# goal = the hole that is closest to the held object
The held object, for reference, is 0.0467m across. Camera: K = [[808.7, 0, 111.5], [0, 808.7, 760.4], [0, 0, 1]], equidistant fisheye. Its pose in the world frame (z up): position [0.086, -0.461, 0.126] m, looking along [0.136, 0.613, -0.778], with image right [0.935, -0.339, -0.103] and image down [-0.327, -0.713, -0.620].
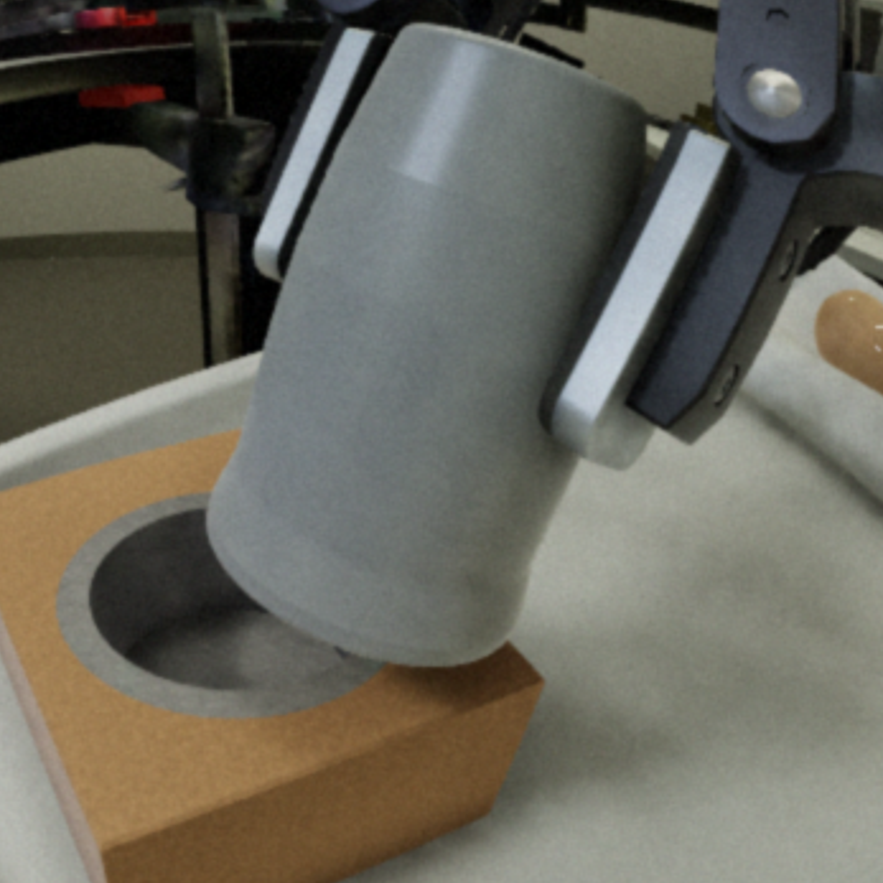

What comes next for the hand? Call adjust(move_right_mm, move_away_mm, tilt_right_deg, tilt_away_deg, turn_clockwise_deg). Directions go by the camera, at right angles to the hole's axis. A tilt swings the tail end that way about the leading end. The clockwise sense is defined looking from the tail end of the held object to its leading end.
adjust(-20.0, 9.2, -11, -3, 0)

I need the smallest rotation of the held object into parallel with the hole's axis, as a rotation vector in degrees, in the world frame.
[-3, -12, 0]

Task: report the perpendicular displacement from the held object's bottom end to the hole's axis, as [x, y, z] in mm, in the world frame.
[-12.2, 18.3, 0.0]

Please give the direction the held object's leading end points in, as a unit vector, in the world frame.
[-0.20, 0.05, -0.98]

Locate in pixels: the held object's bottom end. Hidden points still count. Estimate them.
[366, 555]

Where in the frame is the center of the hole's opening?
[233, 585]

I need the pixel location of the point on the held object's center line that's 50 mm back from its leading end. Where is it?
[480, 217]

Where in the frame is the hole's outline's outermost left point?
[92, 577]

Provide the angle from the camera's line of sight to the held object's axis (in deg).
59°

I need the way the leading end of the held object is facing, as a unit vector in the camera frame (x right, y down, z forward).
[-0.10, 0.63, 0.77]

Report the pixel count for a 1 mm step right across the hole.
6.1

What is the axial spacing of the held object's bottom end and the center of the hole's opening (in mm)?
15.1 mm

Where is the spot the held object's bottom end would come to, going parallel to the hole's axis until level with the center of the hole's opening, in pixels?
[355, 633]

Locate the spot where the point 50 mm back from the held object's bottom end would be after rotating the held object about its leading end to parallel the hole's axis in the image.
[397, 203]
